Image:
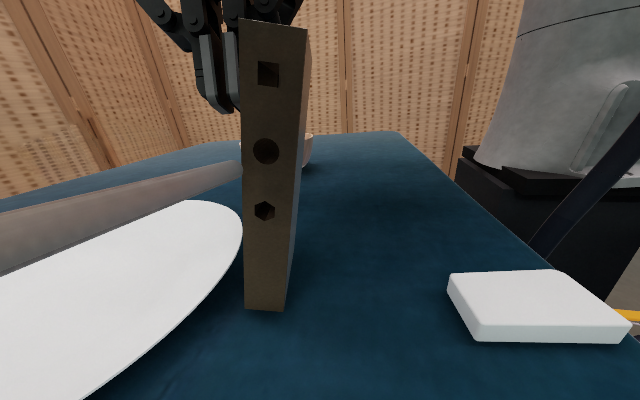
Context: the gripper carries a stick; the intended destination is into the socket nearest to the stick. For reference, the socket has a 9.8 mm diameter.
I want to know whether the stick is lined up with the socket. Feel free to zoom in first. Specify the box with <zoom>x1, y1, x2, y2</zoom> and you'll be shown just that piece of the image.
<zoom>160, 90, 300, 230</zoom>
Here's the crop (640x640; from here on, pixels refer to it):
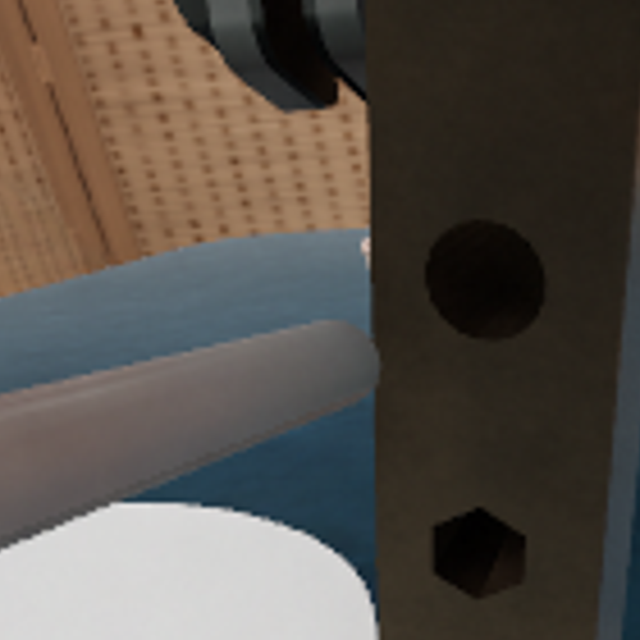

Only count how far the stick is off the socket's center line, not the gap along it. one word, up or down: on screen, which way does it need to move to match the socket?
up

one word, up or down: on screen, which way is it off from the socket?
down

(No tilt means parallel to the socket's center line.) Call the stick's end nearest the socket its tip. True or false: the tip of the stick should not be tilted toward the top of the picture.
False

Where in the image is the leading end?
(343,360)

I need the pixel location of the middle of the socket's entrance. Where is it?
(485,281)

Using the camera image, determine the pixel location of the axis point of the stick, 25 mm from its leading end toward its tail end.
(97,439)

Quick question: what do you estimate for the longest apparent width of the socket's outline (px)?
126 px

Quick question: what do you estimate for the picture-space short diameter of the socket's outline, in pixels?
113 px

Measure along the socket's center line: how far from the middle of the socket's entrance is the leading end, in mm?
14.1 mm

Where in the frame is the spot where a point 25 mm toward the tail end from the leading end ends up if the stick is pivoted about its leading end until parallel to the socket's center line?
(153,510)

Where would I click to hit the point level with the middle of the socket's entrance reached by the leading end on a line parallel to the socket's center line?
(404,313)
